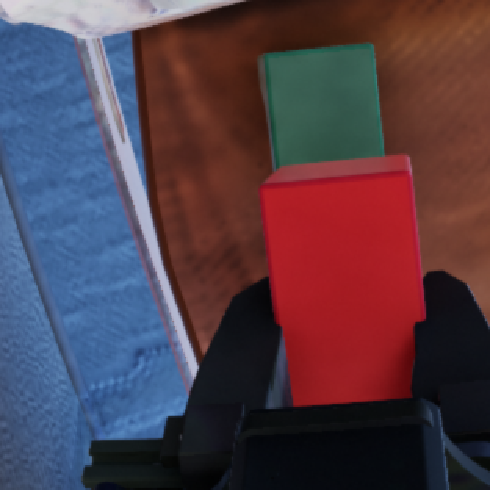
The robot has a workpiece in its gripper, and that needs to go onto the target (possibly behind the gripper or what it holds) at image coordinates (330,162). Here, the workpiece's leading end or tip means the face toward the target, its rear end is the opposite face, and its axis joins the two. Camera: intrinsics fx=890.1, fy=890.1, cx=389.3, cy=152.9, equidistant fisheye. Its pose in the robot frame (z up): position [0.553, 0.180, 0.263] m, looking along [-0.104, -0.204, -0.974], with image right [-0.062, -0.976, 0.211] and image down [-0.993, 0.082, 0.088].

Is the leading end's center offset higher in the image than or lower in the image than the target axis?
Lower

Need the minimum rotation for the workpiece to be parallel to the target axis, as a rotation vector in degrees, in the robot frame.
[12, 0, 0]

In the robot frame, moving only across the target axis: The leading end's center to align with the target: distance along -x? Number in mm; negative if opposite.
-25
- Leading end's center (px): (356, 290)

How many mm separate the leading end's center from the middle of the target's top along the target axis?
Hard to tell when looking along the axis: roughly 33 to 58 mm. A side view would settle it.
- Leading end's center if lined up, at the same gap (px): (356, 178)
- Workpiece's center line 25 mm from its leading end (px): (351, 322)

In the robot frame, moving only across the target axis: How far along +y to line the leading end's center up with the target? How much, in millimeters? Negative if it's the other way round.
-2

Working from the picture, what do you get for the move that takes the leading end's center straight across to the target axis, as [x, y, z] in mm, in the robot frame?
[25.4, -1.6, 0.0]
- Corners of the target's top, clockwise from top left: (262, 52), (374, 41), (397, 266), (288, 281)
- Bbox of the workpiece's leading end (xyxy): [276, 153, 433, 416]
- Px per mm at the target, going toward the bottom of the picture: 3.7

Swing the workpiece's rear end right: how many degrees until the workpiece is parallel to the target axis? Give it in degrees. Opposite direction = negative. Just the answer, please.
+12

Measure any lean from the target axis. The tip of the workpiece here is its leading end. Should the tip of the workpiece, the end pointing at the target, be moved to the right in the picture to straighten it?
No
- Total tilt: 12°
